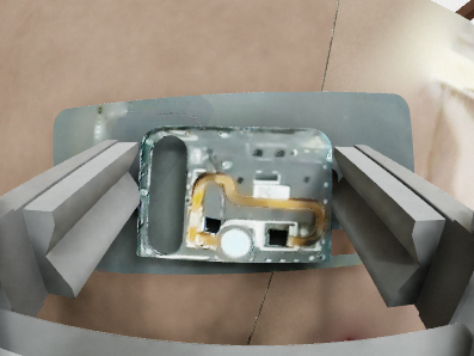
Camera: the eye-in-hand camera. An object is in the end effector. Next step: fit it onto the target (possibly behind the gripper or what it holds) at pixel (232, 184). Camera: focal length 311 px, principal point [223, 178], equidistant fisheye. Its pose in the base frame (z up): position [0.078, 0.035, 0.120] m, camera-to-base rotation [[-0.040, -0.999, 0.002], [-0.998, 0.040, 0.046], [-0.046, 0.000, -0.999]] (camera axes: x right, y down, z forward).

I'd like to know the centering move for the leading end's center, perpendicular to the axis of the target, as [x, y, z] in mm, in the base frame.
[3.3, 0.7, 0.0]

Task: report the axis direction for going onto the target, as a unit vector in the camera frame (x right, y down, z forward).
[0.05, 0.00, 1.00]

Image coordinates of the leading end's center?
[234, 193]

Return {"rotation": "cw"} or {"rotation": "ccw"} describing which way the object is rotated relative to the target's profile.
{"rotation": "cw"}

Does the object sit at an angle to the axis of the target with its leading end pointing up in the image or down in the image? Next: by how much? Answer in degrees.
Hard to tell from this view: somewhere between 12° up and 28° down. I'd look again from closer, or from another side.

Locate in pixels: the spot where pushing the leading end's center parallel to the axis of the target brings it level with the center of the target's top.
[235, 192]

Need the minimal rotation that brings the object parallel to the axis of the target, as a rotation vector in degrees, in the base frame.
[0, -4, 0]

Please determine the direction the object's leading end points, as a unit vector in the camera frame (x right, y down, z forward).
[0.05, 0.07, 1.00]

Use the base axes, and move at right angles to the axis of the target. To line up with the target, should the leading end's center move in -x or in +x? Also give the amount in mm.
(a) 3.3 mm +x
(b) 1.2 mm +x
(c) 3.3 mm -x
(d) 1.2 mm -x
a

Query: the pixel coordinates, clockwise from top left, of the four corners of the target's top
[53, 109], [408, 93], [414, 258], [60, 270]

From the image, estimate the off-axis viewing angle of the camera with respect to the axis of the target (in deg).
1°

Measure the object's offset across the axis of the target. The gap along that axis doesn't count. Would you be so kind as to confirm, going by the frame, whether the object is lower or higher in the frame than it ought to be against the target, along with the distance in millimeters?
Lower, 3.3 mm

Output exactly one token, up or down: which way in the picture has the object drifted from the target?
down

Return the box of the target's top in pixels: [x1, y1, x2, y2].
[53, 93, 414, 270]

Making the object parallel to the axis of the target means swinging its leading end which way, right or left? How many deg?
Can't tell exactly from this view: probably between 5° left and 35° right. I'd look again from closer, or from another side.
